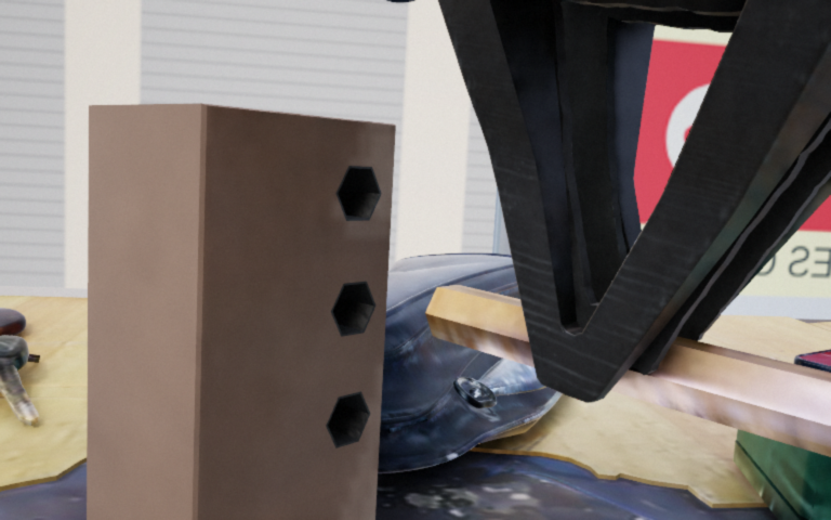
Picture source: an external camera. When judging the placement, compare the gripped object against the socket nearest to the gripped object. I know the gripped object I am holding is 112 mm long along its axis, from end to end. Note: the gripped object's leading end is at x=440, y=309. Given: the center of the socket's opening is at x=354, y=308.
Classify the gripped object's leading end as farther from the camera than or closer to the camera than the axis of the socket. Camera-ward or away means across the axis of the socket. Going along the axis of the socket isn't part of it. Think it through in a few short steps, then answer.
Leading end at x=440, y=309, socket at x=354, y=308
Gap along the axis ≈ 24.5 mm
Pushed straight in, it lands at x=353, y=290
Its miss has a component of 4.6 px closer to the camera
Scale that way ≈ 3.36 px/mm
Offset = 4.6 / 3.36 = 1.4 mm
=> closer

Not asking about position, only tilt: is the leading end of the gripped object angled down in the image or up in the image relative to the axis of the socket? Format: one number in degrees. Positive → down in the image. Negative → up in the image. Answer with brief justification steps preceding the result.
Leading end at x=440, y=309
50 mm back along its center line: x=692, y=375
If it were straight, that would be at x=694, y=364
The difference has a component of 11.3 px down in the image
At about 6.71 px/mm, that's 11.3 / 6.71 = 1.7 mm
Its tail end leans asin(1.7 / 50) = 2° that way, so its leading end points up in the image
=> -2

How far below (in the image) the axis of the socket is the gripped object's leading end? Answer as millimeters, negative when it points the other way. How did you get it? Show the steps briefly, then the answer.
Leading end at x=440, y=309, socket at x=354, y=308
Gap along the axis ≈ 24.5 mm
Pushed straight in, it lands at x=353, y=290
Its miss has a component of 17.8 px up in the image
Scale that way ≈ 4.71 px/mm
Offset = 17.8 / 4.71 = 3.8 mm
=> -3.8

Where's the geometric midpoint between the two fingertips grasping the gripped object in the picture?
x=600, y=374

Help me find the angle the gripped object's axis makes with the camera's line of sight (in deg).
51°

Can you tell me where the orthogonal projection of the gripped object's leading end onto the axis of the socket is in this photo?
x=440, y=329
